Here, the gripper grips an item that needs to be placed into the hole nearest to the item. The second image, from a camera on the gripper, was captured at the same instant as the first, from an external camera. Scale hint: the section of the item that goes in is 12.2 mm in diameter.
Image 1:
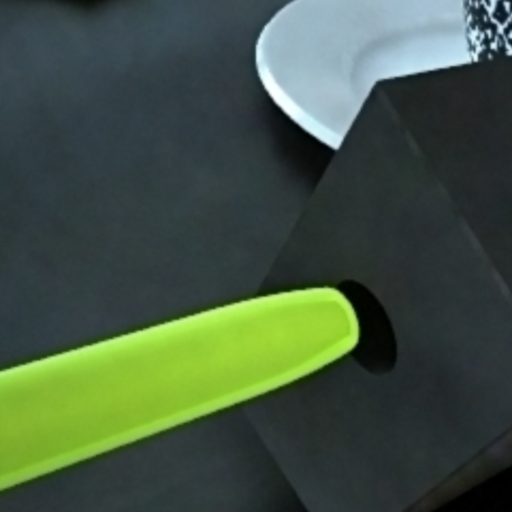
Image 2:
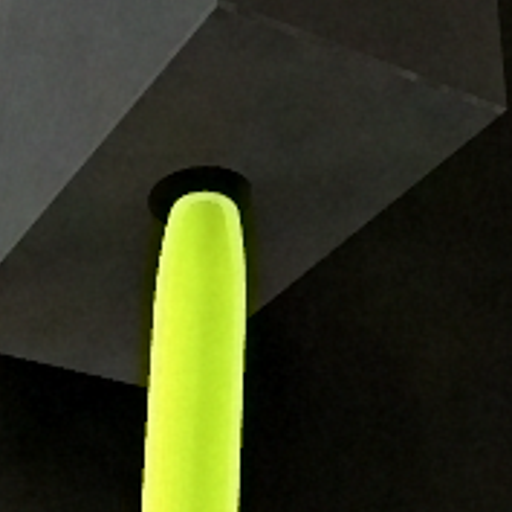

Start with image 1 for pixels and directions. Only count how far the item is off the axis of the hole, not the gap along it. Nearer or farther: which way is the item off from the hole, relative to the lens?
Nearer
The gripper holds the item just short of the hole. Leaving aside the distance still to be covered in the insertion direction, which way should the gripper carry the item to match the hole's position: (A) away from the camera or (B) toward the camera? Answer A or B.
A
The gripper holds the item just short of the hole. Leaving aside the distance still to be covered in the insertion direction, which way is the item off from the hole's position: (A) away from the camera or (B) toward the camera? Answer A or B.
B
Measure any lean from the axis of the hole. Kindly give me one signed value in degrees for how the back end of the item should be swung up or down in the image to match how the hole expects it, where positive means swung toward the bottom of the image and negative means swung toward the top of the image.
+2°
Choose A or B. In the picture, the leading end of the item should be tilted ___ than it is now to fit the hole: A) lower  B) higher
B
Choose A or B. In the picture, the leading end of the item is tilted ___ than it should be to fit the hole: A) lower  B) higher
A
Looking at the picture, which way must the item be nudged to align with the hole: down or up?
Down
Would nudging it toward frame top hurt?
Yes
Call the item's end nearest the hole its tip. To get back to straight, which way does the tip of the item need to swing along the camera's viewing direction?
Away from the camera
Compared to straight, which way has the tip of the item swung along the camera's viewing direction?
Toward the camera
